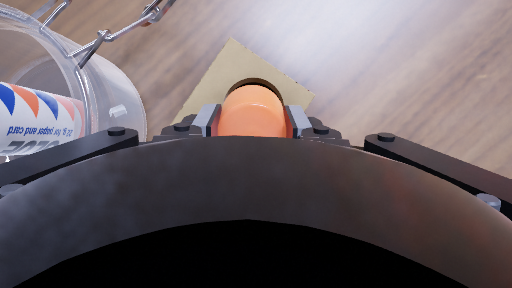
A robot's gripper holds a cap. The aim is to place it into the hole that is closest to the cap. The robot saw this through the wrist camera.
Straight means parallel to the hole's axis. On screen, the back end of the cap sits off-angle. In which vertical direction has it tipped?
Down
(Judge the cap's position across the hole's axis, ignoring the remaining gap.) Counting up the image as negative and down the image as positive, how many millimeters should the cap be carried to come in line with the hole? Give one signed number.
-4 mm
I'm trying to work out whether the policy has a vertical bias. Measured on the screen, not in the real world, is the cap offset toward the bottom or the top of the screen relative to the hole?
Bottom
